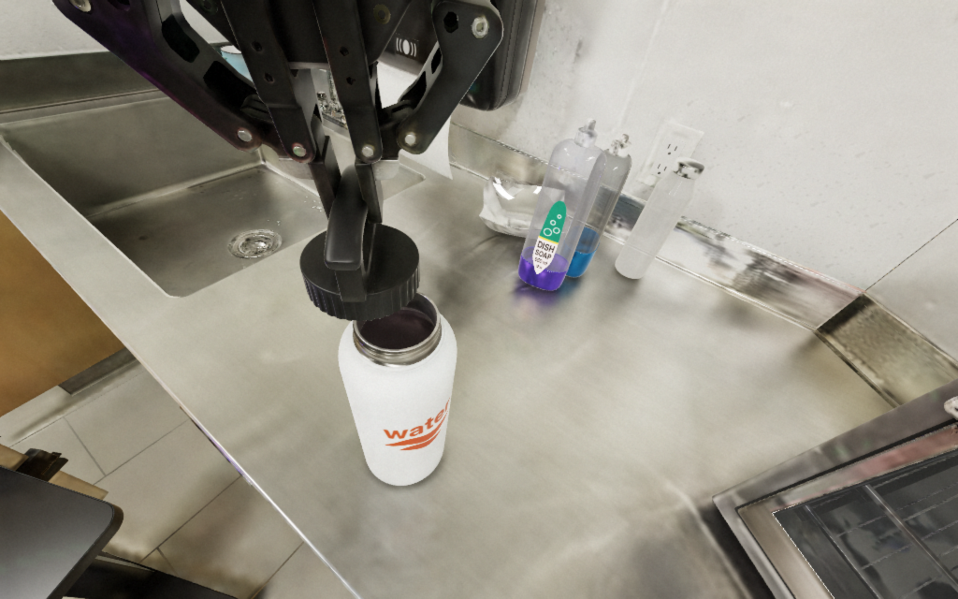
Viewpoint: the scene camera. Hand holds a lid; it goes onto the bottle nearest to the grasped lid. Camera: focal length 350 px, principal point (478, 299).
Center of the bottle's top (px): (397, 316)
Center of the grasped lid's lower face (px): (365, 280)
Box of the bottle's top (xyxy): [354, 287, 440, 351]
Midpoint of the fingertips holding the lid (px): (357, 211)
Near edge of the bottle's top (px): (402, 351)
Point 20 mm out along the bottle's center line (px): (396, 297)
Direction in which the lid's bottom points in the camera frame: [-0.12, 0.68, 0.72]
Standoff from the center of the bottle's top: 31.3 mm
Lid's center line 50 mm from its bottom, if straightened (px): (355, 212)
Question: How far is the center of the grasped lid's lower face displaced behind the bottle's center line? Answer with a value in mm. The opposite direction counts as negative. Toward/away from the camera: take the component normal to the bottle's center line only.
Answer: +6.5
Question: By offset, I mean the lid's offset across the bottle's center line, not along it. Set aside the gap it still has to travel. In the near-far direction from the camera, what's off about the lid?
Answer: It's too far from the camera.
